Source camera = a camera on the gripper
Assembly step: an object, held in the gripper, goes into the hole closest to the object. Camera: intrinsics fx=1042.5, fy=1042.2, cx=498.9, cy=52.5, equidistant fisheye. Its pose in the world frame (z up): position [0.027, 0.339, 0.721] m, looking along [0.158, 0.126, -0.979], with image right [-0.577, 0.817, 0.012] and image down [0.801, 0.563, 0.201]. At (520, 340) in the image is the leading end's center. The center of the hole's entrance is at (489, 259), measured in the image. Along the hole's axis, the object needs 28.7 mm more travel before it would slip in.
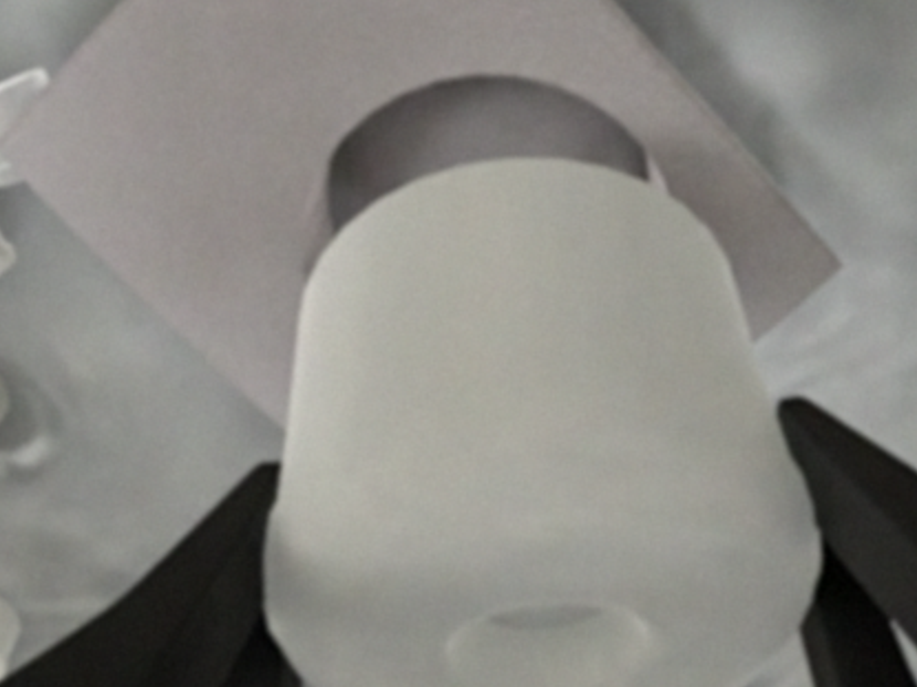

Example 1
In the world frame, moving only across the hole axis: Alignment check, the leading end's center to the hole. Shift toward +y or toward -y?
-y

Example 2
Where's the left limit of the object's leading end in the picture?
(302, 348)

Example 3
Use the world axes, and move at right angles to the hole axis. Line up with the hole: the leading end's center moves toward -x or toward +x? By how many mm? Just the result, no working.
+x, 3 mm

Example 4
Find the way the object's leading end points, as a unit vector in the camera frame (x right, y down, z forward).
[-0.04, -0.45, 0.89]

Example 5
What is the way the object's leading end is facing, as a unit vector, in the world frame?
[-0.20, -0.18, -0.96]

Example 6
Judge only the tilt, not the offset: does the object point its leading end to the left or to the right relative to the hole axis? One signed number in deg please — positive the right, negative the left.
-1.3

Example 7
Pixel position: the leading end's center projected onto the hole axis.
(489, 343)

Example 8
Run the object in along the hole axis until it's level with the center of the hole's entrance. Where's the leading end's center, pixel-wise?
(515, 256)

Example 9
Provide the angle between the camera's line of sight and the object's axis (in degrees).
42.9°

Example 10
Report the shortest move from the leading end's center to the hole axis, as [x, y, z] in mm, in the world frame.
[2.6, -3.1, 0.0]

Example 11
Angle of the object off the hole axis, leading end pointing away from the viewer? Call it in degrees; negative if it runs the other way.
-15.4

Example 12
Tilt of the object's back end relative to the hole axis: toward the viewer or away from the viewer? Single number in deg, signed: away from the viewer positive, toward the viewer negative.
15.4
